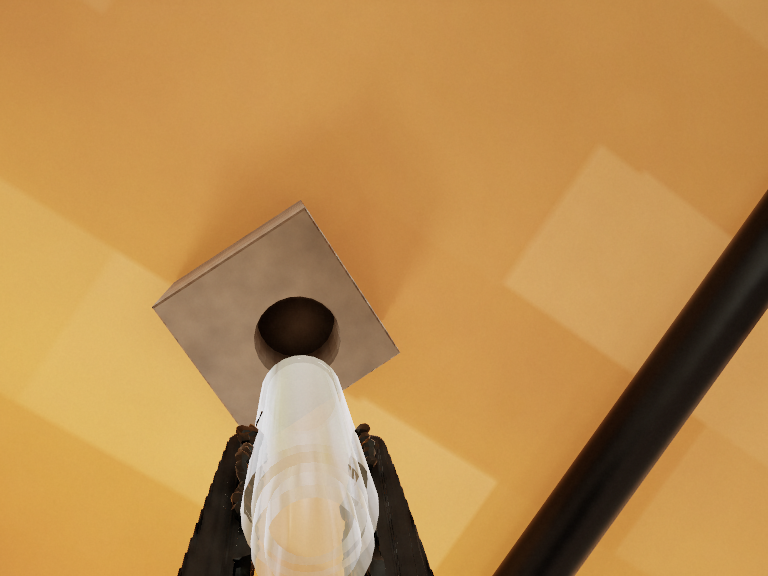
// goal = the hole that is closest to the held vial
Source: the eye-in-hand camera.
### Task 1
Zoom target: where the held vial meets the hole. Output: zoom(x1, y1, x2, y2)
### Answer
zoom(130, 266, 440, 576)
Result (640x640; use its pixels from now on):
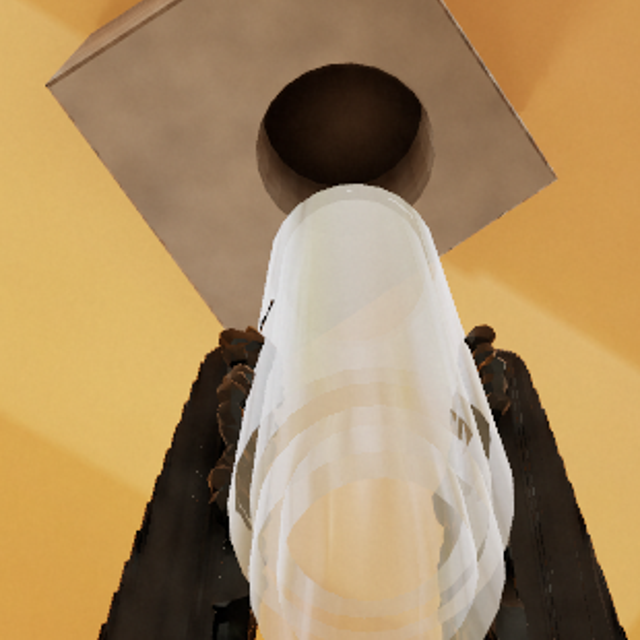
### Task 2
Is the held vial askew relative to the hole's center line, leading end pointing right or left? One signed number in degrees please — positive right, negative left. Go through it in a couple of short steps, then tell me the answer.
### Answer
Leading end at (353, 264)
50 mm back along its center line: (365, 413)
If it were straight, that would be at (371, 474)
The difference has a component of 4.7 px left
At about 14.08 px/mm, that's 4.7 / 14.08 = 0.3 mm
Its back end leans asin(0.3 / 50) = 0° that way
Answer: 0
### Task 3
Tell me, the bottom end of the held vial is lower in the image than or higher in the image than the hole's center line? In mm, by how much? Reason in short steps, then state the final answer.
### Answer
Leading end at (353, 264), hole at (346, 150)
Gap along the axis ≈ 24.5 mm
Pushed straight in, it lands at (348, 202)
Its miss has a component of 51.7 px toward the bottom of the picture
Scale that way ≈ 8.22 px/mm
Offset = 51.7 / 8.22 = 6.3 mm
Answer: lower, 6.3 mm
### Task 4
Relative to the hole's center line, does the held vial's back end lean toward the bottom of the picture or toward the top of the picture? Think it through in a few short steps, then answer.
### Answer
Leading end at (353, 264)
50 mm back along its center line: (365, 413)
If it were straight, that would be at (371, 474)
The difference has a component of 59.6 px toward the top of the picture
At about 13.21 px/mm, that's 59.6 / 13.21 = 4.5 mm
Its back end leans asin(4.5 / 50) = 5° that way, so its leading end points toward the bottom of the picture
Answer: up
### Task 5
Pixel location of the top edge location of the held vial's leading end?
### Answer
(352, 182)
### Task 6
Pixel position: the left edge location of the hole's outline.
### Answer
(255, 153)
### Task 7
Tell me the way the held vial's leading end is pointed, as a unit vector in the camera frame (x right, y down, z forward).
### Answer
[-0.13, -0.07, 0.99]
